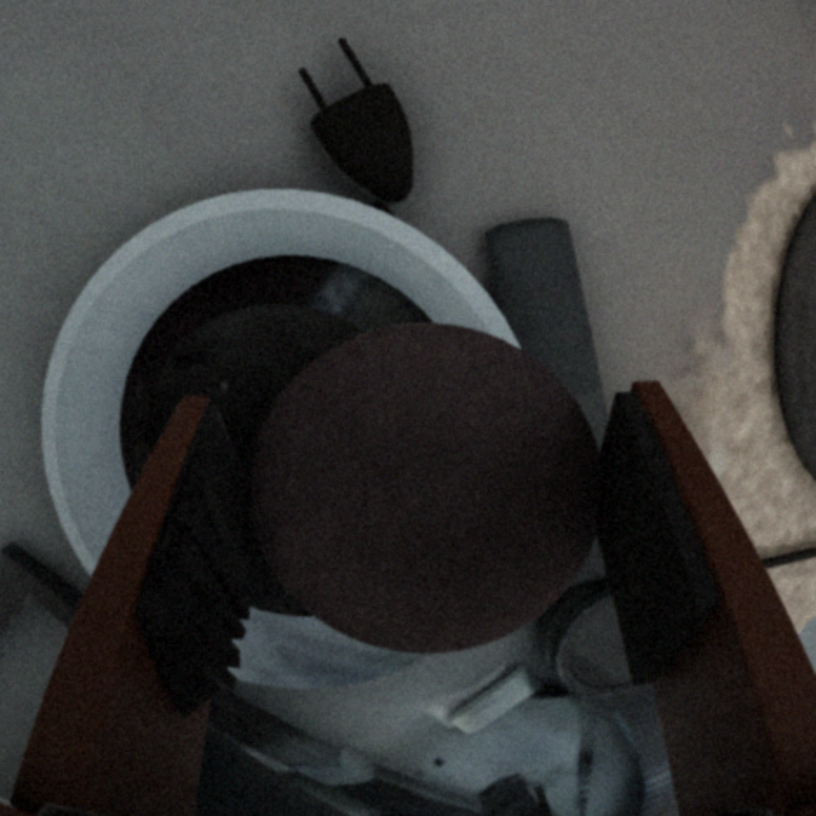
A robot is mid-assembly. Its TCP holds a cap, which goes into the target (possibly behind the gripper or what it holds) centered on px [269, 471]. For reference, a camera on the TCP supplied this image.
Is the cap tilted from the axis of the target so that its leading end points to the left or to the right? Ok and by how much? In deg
Right, 3°

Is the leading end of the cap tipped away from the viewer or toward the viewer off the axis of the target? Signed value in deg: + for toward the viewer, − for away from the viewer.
1

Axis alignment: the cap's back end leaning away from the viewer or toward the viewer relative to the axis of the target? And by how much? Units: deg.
Away, 1°

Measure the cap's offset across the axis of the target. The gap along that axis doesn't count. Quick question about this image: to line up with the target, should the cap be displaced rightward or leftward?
It should be displaced leftward.

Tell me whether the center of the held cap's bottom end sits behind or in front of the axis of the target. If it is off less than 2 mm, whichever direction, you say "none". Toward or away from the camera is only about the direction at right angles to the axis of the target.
In front

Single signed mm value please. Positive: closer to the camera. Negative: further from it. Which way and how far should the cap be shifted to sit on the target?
-10.0
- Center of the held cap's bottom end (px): (426, 499)
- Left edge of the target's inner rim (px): (56, 399)
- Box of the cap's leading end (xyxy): [256, 323, 596, 641]
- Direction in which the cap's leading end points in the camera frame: [-0.03, -0.17, 0.99]
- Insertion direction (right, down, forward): [-0.09, -0.16, 0.98]
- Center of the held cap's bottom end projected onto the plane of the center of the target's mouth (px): (419, 464)
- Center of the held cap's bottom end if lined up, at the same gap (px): (246, 506)
